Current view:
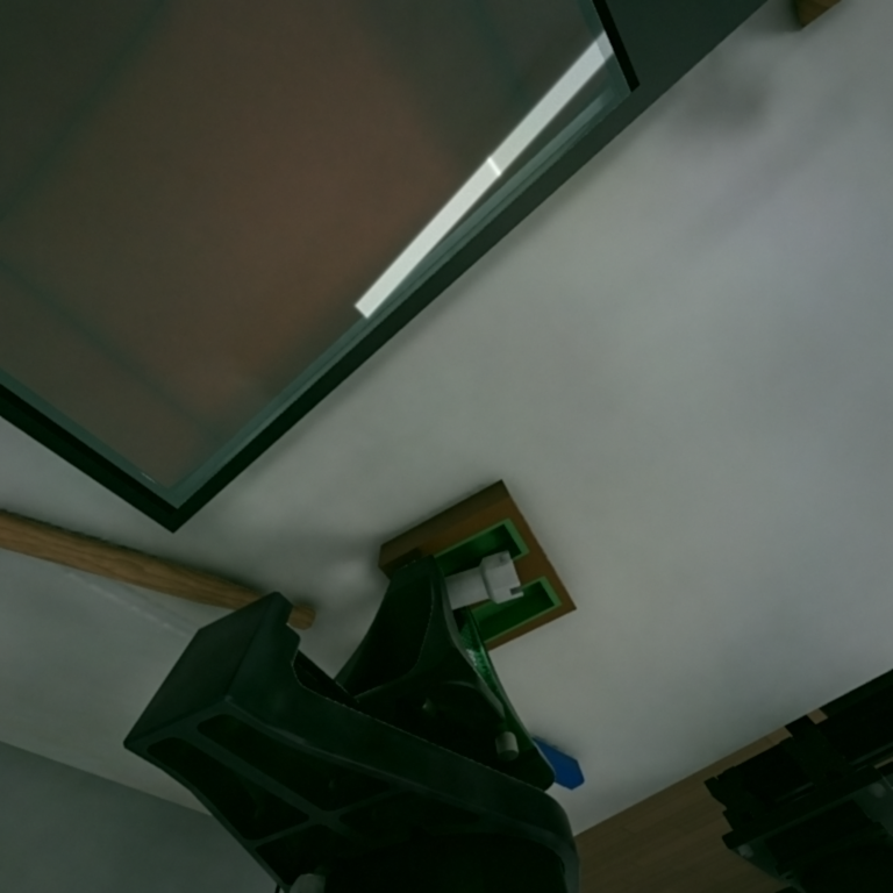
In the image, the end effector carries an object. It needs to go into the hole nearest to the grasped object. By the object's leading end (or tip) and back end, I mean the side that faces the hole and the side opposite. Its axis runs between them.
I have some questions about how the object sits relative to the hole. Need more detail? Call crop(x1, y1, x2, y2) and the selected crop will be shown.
crop(360, 430, 580, 650)
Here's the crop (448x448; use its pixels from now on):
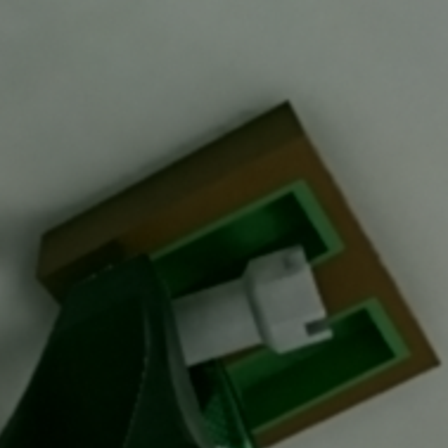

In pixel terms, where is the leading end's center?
(214, 284)

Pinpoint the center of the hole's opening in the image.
(228, 264)

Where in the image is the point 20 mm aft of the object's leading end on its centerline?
(227, 351)

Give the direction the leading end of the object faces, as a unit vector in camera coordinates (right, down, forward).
[-0.09, -0.39, 0.92]

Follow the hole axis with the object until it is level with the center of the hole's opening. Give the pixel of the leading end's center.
(212, 274)

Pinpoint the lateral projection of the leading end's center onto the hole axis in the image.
(230, 274)

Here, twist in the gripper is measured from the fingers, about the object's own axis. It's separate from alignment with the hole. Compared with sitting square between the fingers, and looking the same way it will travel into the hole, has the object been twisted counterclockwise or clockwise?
clockwise

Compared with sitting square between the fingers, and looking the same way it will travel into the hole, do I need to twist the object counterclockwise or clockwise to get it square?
counterclockwise

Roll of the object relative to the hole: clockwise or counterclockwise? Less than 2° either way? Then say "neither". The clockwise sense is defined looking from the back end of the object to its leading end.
clockwise

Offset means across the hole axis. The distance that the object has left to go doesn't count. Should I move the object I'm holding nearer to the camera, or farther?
I should move it nearer.

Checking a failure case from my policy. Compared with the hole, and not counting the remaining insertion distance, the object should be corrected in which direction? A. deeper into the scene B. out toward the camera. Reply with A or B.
B

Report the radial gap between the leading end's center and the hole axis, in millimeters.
4.7 mm
